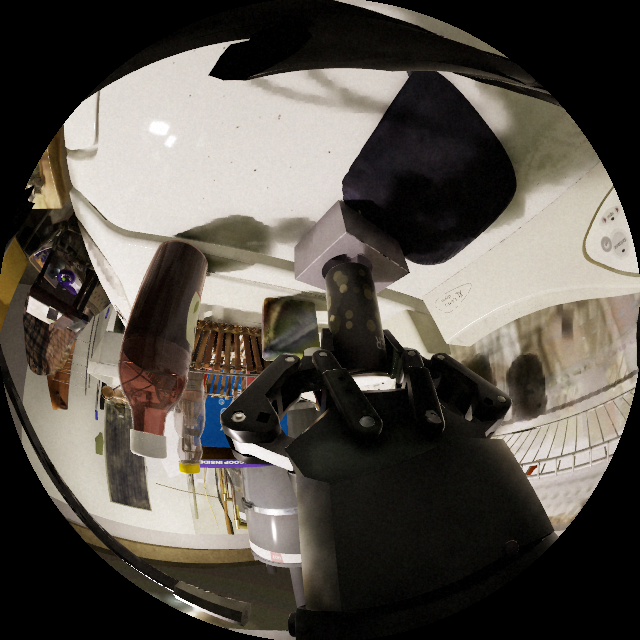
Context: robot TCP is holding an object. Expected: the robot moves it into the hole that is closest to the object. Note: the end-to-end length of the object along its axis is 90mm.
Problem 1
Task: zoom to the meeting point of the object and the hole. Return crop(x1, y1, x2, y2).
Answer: crop(220, 240, 430, 450)
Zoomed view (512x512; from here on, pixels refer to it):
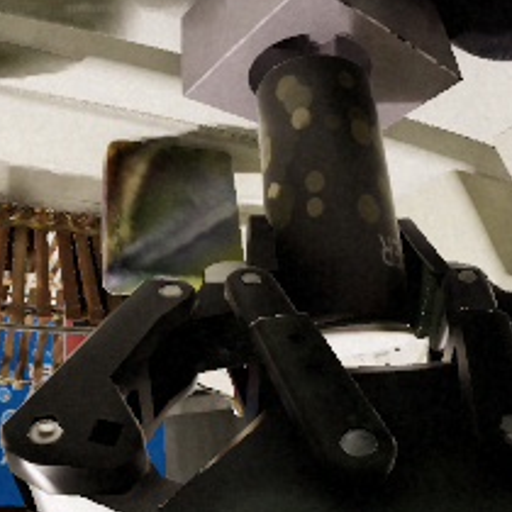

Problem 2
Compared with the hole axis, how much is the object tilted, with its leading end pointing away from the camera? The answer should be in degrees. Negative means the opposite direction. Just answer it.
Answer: -1.1

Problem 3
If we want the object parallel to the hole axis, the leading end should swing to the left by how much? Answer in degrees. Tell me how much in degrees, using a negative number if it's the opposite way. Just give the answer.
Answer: 0.8

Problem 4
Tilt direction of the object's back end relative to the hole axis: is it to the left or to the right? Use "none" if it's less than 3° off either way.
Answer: none

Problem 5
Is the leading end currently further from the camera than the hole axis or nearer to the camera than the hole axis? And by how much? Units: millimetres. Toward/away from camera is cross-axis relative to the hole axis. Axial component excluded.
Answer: 2.2 mm nearer

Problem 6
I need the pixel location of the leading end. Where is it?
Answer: [313, 87]

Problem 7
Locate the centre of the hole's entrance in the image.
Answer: [310, 75]

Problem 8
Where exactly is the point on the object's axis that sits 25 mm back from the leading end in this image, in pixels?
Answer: [323, 149]

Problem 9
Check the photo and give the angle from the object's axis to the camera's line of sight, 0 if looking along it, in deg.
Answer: 55.0

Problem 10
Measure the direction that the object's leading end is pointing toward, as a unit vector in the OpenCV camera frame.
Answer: [-0.07, -0.91, 0.41]

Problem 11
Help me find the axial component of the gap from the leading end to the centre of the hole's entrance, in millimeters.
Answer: 7.1

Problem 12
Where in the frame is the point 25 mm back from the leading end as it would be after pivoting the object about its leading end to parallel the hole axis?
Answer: [324, 148]

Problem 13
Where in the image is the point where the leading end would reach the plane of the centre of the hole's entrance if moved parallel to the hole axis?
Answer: [310, 71]
